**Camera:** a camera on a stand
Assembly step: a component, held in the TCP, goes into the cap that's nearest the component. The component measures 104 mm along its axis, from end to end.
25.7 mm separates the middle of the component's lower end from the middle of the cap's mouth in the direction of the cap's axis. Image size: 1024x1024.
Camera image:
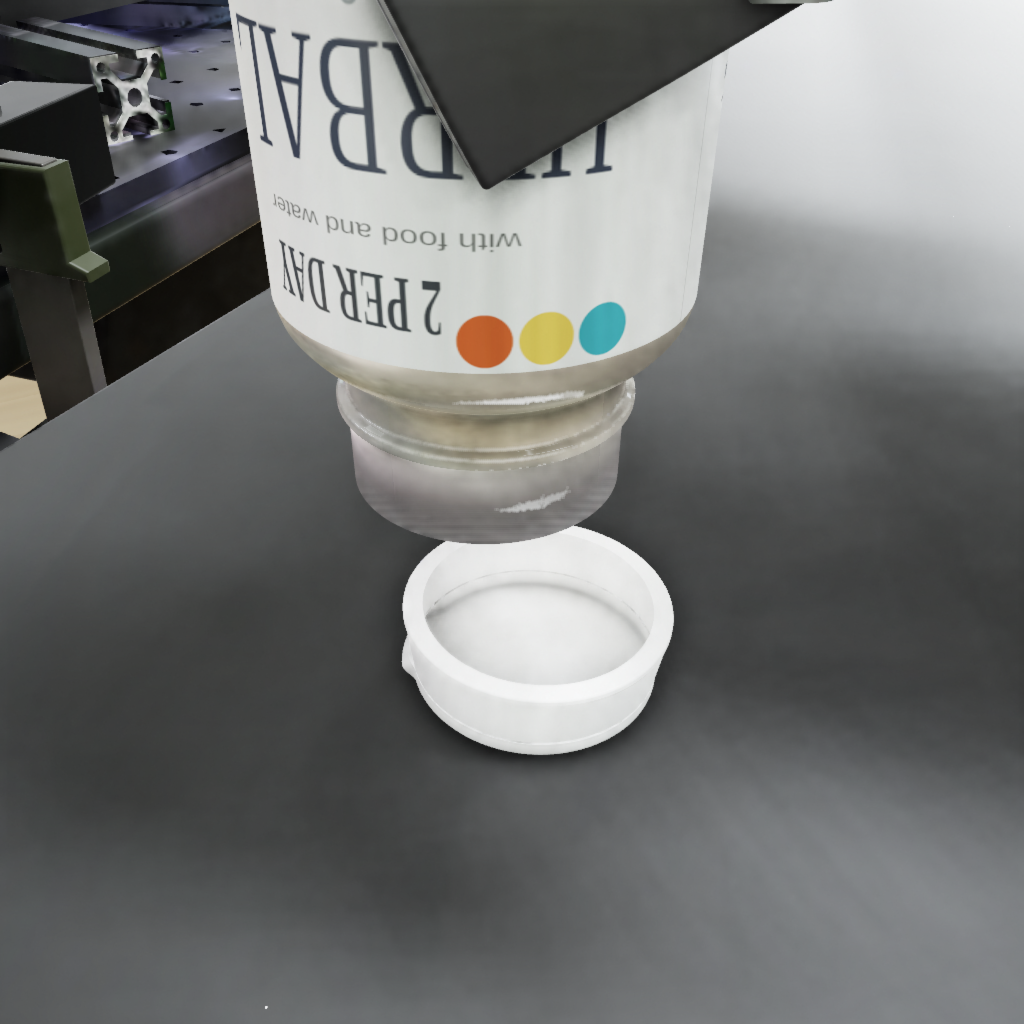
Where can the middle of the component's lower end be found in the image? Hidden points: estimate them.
(486, 463)
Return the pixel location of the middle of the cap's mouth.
(538, 600)
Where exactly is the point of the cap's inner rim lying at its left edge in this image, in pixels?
(422, 594)
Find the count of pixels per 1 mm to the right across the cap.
6.6
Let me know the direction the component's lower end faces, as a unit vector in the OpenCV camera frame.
[-0.01, 0.81, 0.59]
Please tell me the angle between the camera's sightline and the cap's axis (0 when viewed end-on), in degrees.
49°
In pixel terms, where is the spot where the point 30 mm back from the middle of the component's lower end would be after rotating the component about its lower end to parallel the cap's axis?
(493, 248)
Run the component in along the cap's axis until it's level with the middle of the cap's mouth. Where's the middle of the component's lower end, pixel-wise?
(482, 606)
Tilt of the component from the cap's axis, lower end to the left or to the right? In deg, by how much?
right, 2°
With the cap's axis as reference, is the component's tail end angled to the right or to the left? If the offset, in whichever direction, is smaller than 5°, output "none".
none
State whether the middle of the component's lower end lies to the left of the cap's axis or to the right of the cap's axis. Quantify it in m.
left, 0.0084 m
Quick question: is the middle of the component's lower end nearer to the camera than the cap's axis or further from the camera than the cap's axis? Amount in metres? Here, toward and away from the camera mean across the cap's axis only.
nearer, 0.0021 m
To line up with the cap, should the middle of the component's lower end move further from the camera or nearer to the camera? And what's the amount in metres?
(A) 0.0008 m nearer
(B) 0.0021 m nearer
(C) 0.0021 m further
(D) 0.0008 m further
C
